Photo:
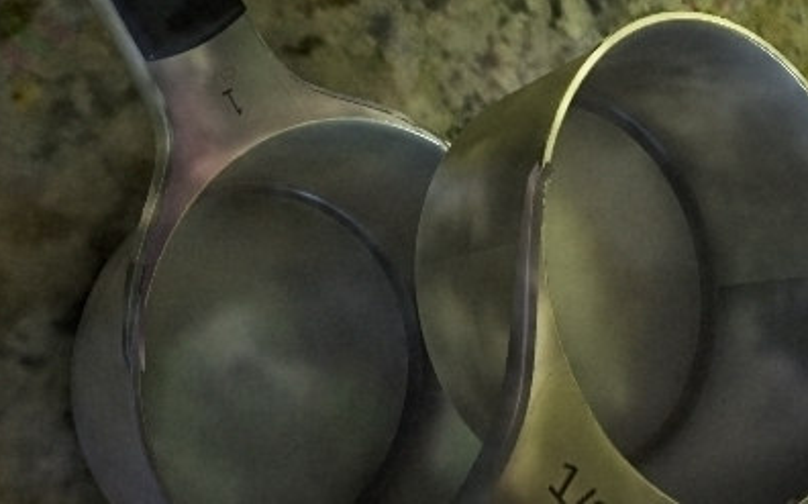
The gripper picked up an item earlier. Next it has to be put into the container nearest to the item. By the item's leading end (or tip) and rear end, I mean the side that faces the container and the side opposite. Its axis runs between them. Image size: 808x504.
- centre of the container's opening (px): (376, 347)
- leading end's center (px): (574, 279)
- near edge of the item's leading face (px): (411, 303)
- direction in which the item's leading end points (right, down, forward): [-0.62, 0.23, 0.75]
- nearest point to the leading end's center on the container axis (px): (499, 330)
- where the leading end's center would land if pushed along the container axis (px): (449, 302)
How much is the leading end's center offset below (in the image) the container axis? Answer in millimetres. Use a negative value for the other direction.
-6.1
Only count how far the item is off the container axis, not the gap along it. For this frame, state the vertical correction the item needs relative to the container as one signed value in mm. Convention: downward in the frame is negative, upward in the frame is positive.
-6.1 mm
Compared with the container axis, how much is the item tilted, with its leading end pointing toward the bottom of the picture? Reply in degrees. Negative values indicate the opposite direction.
-1
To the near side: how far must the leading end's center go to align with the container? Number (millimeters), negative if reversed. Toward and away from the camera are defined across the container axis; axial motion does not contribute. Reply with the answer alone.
17.1
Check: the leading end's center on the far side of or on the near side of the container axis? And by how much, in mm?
17.1 mm to the far side
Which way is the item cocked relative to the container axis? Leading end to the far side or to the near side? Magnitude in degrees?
1 degree to the far side
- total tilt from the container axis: 2 degrees
